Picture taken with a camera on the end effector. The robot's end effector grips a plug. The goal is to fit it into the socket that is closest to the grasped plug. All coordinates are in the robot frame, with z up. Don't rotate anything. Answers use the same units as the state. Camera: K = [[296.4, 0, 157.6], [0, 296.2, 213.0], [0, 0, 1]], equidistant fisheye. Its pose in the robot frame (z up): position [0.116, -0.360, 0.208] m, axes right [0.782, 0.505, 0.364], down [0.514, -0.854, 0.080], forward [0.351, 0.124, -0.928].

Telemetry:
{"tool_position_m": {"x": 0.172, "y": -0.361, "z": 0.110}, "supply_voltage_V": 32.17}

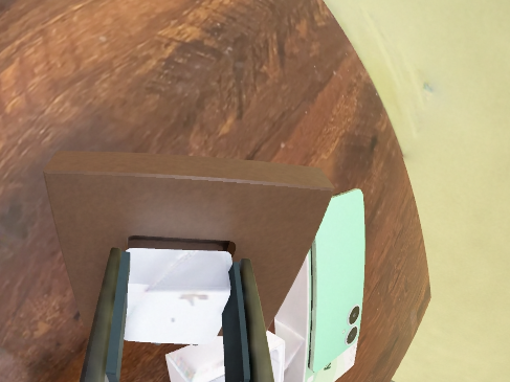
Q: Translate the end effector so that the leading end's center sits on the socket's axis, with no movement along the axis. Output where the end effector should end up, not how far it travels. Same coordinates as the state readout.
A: {"x": 0.172, "y": -0.361, "z": 0.110}

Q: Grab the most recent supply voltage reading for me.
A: 32.17 V
